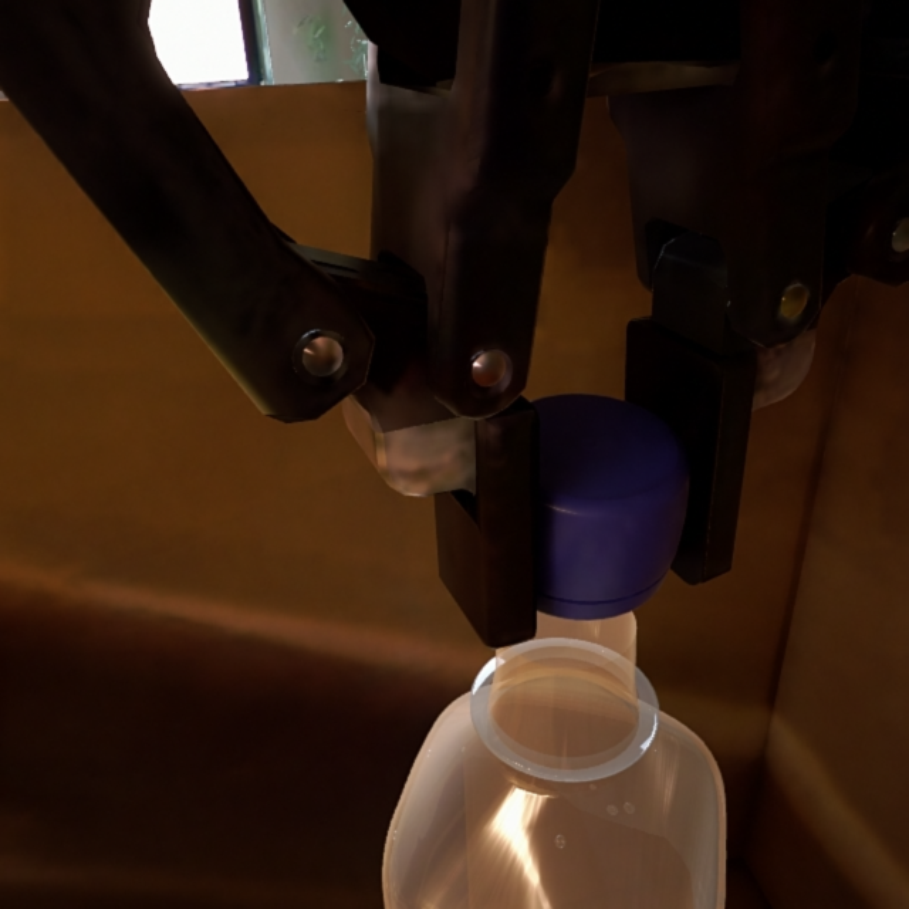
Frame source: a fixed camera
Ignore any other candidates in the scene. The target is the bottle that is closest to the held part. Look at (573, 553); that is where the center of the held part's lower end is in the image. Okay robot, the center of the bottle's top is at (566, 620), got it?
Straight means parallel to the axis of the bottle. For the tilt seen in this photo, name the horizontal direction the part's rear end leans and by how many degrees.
Right, 4°
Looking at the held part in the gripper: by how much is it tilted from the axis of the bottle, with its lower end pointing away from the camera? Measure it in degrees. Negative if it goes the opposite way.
9
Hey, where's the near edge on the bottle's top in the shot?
(564, 669)
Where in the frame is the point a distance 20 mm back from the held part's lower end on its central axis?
(587, 452)
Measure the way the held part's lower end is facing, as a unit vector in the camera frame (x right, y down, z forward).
[-0.01, 0.79, 0.61]
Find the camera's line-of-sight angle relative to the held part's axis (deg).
46°
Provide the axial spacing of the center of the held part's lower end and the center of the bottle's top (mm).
13.9 mm
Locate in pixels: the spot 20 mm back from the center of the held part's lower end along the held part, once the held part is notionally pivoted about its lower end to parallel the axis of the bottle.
(577, 441)
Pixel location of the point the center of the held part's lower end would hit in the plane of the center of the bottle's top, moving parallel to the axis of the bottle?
(570, 621)
